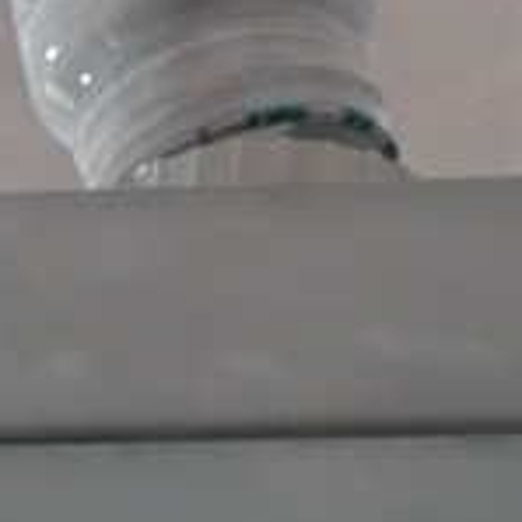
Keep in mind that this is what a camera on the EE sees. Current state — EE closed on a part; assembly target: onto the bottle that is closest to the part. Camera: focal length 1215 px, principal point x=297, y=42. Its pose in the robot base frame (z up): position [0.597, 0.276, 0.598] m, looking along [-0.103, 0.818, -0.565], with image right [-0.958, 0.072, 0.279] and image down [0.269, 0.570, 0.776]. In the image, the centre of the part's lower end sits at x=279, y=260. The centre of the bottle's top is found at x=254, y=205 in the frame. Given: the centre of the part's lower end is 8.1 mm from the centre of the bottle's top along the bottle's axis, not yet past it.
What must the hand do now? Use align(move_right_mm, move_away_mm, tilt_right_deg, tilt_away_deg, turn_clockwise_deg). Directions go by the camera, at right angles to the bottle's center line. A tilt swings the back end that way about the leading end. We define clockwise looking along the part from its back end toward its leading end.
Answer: align(-0.9, 1.4, 15, 11, 0)
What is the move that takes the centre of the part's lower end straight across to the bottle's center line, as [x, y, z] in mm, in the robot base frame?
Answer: [0.8, 1.4, 0.0]
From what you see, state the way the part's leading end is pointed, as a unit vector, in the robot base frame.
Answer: [-0.27, 0.17, -0.95]
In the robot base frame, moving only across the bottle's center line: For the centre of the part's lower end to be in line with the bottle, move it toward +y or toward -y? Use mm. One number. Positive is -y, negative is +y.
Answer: -1
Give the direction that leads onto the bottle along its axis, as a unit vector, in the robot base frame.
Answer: [0.00, 0.00, -1.00]
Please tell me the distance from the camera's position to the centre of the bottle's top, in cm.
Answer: 13.9 cm
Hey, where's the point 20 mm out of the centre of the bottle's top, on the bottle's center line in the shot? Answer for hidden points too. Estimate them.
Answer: x=303, y=368
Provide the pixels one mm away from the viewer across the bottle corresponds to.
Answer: 4.1
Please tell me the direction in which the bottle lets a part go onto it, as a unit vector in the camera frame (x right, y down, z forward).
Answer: [-0.28, -0.78, 0.57]
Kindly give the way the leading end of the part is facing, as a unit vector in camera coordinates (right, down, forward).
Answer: [0.01, -0.71, 0.70]
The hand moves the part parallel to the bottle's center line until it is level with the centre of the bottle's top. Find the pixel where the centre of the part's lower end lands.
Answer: x=259, y=197
